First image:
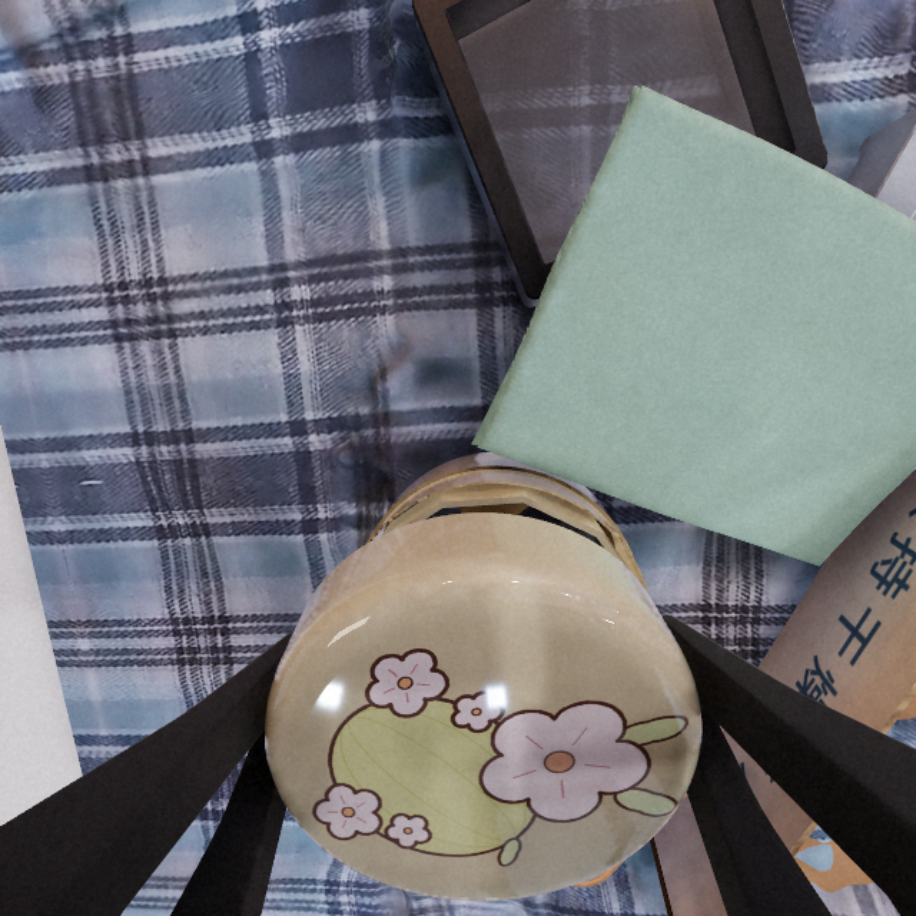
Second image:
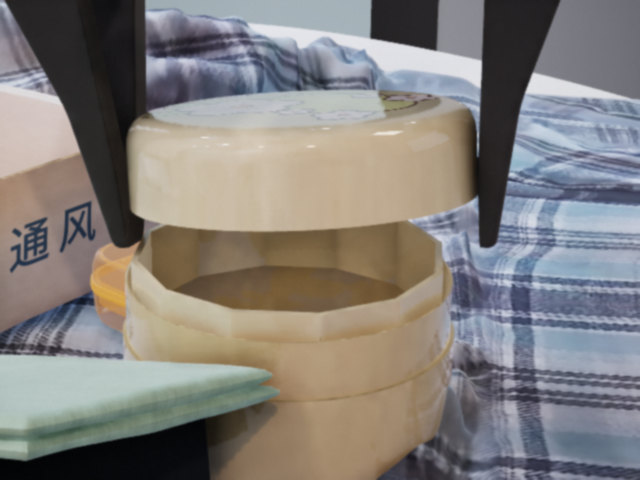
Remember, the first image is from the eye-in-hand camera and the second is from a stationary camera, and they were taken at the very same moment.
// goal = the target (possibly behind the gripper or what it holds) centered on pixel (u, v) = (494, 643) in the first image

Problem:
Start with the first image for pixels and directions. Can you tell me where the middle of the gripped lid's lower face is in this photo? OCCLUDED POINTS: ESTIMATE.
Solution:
[479, 681]
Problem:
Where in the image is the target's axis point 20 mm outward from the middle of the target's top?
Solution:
[492, 702]
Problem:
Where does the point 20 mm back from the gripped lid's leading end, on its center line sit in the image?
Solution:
[483, 774]
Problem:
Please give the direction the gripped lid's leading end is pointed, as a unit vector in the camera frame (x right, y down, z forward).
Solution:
[0.00, -0.34, 0.94]
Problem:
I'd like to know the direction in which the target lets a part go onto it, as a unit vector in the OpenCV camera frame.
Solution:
[0.09, -0.19, 0.98]
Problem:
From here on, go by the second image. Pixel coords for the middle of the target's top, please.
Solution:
[289, 251]
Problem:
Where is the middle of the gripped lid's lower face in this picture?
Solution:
[304, 196]
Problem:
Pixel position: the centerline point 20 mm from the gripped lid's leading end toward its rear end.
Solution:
[299, 103]
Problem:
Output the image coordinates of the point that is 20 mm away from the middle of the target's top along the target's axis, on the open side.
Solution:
[290, 164]
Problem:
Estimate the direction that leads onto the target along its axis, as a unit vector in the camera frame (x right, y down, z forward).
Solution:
[-0.02, 0.93, 0.36]
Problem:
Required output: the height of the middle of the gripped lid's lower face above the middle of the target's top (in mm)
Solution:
13 mm
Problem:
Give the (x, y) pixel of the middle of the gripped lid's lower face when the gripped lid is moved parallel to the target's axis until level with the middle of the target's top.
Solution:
[303, 250]
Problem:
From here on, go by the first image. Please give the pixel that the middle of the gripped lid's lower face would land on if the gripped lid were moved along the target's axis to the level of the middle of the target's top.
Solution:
[481, 646]
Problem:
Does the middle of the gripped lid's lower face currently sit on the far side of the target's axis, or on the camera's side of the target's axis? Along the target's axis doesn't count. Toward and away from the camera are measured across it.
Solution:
Far side
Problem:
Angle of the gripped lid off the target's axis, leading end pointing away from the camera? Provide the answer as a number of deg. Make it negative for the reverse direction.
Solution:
-9
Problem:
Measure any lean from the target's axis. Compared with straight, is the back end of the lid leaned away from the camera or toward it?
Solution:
Away from the camera
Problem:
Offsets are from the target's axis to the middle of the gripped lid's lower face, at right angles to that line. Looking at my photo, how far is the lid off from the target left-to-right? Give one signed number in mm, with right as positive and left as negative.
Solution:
-3 mm
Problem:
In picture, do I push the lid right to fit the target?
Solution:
Yes
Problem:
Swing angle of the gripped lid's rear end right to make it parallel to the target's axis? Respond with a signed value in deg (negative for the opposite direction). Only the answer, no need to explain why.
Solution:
-5
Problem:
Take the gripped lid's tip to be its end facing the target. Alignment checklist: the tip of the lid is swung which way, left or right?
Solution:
left
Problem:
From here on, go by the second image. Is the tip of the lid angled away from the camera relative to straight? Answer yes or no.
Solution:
no
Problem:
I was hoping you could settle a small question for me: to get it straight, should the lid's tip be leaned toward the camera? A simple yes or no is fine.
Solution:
No
